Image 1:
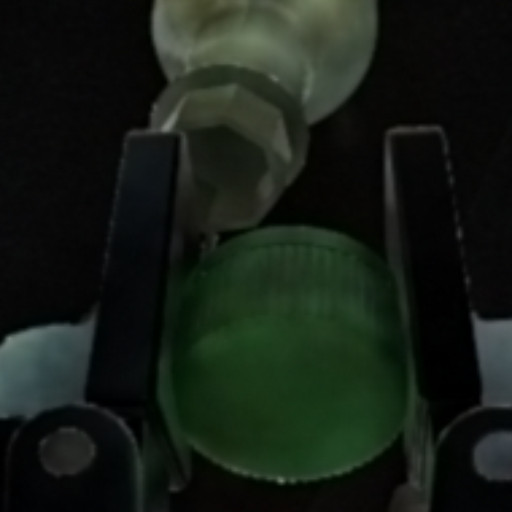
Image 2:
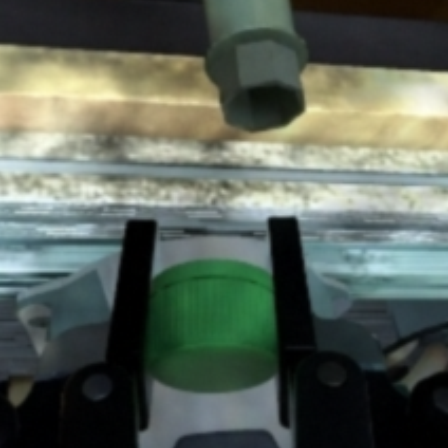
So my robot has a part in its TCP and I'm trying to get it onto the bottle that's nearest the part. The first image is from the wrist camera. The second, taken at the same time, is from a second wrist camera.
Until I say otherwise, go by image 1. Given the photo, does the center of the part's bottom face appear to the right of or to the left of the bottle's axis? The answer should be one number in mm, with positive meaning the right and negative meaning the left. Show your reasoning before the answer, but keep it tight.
Leading end at (292, 316), bottle at (215, 175)
Gap along the axis ≈ 41.2 mm
Pushed straight on, it lands at (317, 156)
Its miss has a component of 94.5 px to the right
Scale that way ≈ 6.63 px/mm
Offset = 94.5 / 6.63 = 14.3 mm
Final answer: 14.3

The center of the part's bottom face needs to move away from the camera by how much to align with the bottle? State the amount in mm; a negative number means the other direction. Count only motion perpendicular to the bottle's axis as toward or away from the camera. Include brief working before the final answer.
Image 1: leading end at (292, 316), bottle at (215, 175)
Image 2: leading end at (213, 289), bottle at (263, 107)
Let g be the gap along the axis, d the offset away from image 1's camera, and s the offset to the right in image 1
s ≈ 14.3 mm
In image 1 it looks 13.3 mm out along the axis: 0.5 g + 0.86 d - 0.07 s = 13.3
In image 2 it looks 34.4 mm out along the axis: 0.82 g - 0.53 d - 0.22 s = 34.4
Solving: g = 41.1 mm, d = -7.3 mm
Final answer: 7.3

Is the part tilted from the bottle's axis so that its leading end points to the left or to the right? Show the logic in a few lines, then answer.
Leading end at (292, 316)
10 mm back along its center line: (290, 371)
If it were straight, that would be at (284, 368)
The difference has a component of 6.7 px to the right
At about 9.27 px/mm, that's 6.7 / 9.27 = 0.7 mm
Its back end leans asin(0.7 / 10) = 4° that way, so its leading end points to the left
Final answer: left
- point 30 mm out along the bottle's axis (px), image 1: (179, 283)
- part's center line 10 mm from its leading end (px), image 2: (214, 340)
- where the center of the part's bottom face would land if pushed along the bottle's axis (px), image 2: (198, 120)

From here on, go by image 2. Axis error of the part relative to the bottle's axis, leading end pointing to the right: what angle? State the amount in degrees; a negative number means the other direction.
3

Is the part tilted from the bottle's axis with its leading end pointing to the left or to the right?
right

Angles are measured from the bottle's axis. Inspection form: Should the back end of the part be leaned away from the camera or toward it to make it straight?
The back end should be leaned 3° away from the camera.

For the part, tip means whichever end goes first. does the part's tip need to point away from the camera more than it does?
no
